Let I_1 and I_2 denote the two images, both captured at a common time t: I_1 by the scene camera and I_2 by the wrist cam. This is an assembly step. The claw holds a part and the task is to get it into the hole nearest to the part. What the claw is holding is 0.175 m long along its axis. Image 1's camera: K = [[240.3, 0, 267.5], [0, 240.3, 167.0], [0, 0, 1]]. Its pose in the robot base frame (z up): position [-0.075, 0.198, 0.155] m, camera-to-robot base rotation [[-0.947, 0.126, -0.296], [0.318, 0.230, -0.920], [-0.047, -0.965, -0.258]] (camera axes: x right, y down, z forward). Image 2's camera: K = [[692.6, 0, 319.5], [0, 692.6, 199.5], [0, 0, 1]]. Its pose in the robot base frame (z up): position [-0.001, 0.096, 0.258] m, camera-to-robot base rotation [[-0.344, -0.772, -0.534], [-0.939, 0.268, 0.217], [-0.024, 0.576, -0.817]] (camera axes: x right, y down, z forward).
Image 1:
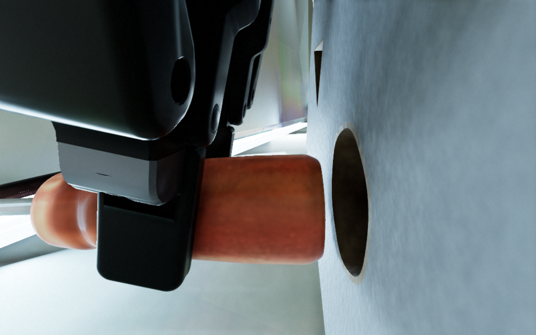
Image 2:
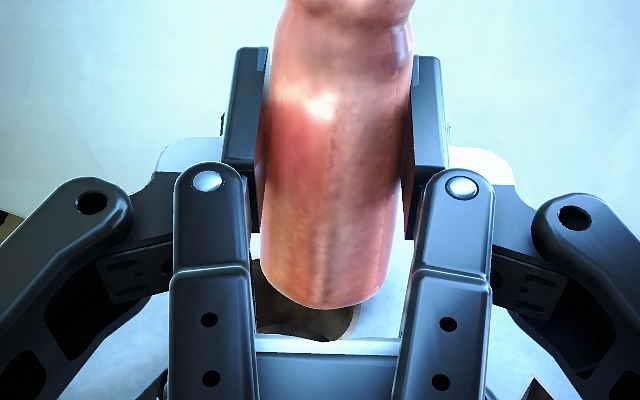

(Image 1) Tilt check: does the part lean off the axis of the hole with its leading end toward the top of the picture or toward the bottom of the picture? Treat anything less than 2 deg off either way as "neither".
neither
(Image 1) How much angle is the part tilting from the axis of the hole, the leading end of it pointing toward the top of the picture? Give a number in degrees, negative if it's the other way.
-0.3
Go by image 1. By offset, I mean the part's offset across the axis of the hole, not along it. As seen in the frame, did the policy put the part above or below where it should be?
Below
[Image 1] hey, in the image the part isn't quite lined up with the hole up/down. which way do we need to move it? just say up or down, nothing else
up
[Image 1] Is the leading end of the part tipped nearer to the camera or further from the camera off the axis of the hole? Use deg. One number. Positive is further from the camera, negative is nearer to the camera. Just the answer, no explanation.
-0.9
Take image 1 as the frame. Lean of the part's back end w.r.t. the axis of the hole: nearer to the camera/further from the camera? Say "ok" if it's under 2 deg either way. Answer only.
ok
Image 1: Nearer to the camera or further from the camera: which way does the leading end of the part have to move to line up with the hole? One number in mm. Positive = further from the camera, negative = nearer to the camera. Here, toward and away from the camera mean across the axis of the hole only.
-11.7
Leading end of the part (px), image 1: [320, 206]
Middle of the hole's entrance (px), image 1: [344, 199]
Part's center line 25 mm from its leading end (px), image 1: [239, 207]
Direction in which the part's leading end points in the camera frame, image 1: [0.99, -0.02, -0.10]
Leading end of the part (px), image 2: [324, 271]
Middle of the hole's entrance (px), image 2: [283, 300]
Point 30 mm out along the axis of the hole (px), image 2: [286, 204]
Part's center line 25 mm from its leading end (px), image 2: [331, 191]
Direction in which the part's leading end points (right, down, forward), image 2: [-0.06, 0.82, 0.58]
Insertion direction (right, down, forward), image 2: [-0.05, 0.82, 0.58]
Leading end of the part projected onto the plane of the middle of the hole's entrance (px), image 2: [323, 285]
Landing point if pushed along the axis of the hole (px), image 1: [336, 206]
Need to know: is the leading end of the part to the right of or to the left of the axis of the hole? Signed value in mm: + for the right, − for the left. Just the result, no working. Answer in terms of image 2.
10.0
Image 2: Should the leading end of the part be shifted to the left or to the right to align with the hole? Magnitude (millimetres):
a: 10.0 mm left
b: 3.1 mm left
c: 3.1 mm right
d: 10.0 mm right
a
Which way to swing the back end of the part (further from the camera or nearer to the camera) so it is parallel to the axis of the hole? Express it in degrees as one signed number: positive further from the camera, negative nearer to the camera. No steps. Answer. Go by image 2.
-0.1
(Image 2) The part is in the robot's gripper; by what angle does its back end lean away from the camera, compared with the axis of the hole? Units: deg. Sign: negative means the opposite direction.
0.1
